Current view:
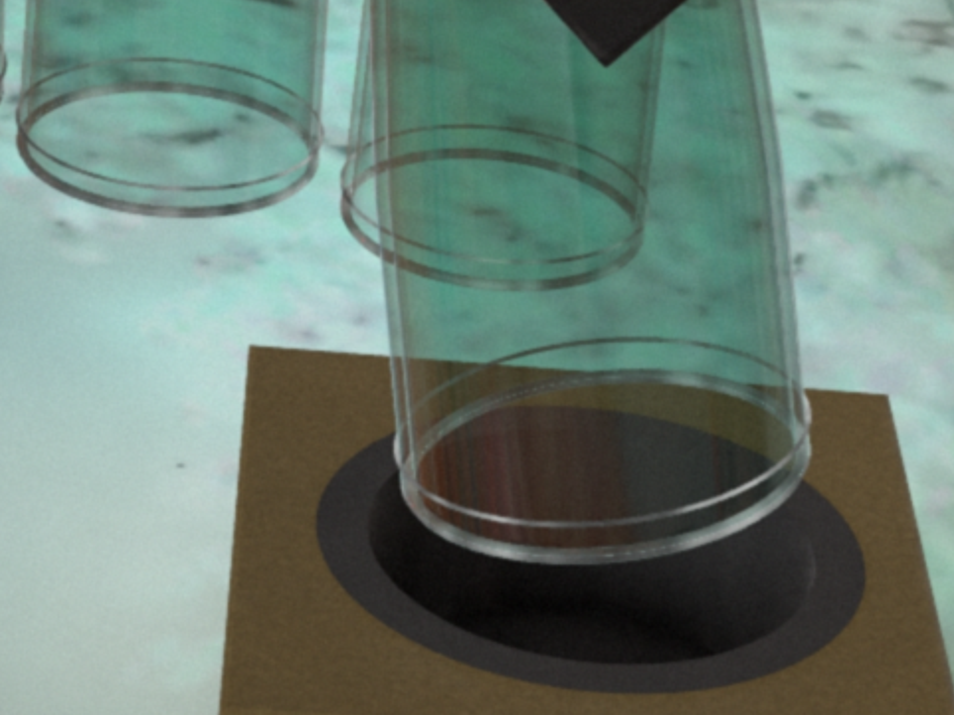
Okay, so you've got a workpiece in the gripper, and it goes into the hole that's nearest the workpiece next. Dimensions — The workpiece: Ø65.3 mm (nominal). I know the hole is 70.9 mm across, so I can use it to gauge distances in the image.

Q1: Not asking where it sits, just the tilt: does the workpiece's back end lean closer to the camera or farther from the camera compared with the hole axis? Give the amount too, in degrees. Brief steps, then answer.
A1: If it were straight, the workpiece would be seen about 61° from end-on
It's seen about 63° from end-on
Its back end leans 63 - 61 = 2° farther from the camera, so its bottom points closer to the camera
Answer: 2° farther
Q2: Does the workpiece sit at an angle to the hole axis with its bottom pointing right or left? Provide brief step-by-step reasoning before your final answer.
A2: Bottom at [606, 467]
50 mm back along its center line: [578, 173]
If it were straight, that would be at [642, 180]
The difference has a component of 64.9 px left
At about 6.61 px/mm, that's 64.9 / 6.61 = 9.8 mm
Its back end leans asin(9.8 / 50) = 11° that way, so its bottom points right
Answer: Right
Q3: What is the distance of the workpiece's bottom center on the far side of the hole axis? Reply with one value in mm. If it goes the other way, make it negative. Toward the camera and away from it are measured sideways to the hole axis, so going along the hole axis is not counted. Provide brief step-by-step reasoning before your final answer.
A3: Bottom at [606, 467], hole at [592, 540]
Gap along the axis ≈ 11.2 mm
Pushed straight in, it lands at [598, 528]
Its miss has a component of 12.6 px farther from the camera
Scale that way ≈ 3.21 px/mm
Offset = 12.6 / 3.21 = 3.9 mm
Answer: +3.9
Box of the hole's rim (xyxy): [366, 429, 813, 664]
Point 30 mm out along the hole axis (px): [613, 373]
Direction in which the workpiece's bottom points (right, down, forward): [0.08, 0.90, 0.42]
